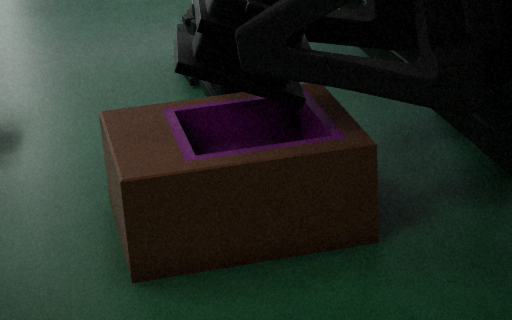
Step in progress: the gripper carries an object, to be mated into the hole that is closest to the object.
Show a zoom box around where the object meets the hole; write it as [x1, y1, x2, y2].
[100, 0, 410, 310]
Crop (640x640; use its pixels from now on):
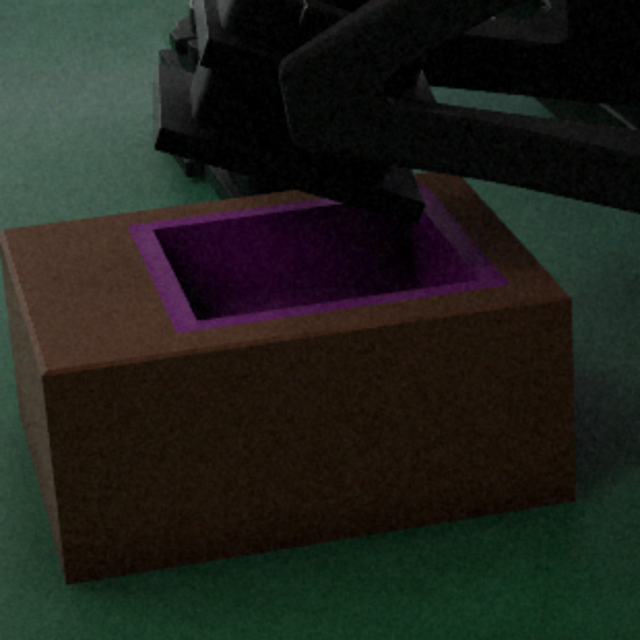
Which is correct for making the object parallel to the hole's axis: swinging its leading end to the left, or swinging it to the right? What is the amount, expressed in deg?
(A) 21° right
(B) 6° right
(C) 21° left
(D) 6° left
A
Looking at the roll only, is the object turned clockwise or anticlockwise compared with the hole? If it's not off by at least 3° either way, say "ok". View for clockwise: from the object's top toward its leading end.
clockwise
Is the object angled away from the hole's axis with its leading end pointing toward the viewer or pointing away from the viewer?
toward
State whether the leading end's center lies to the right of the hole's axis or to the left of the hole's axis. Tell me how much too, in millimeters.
left, 3.9 mm
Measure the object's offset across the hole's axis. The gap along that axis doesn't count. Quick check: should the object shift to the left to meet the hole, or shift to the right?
It should shift to the right.
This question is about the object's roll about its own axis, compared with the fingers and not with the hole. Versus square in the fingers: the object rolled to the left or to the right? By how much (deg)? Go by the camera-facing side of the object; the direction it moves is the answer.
left, 9°
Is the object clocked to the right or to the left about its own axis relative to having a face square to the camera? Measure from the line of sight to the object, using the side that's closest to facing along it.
right
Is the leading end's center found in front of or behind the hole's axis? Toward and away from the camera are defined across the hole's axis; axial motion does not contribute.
behind
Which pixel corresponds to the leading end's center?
(279, 151)
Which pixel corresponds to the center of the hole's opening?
(310, 253)
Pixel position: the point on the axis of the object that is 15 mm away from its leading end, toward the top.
(307, 67)
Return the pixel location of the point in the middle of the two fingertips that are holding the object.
(258, 63)
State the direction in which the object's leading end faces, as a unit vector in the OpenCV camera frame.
[-0.31, 0.90, 0.32]
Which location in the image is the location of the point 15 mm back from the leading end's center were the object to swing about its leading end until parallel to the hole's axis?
(273, 65)
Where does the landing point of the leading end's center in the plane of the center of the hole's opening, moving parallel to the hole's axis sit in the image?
(286, 251)
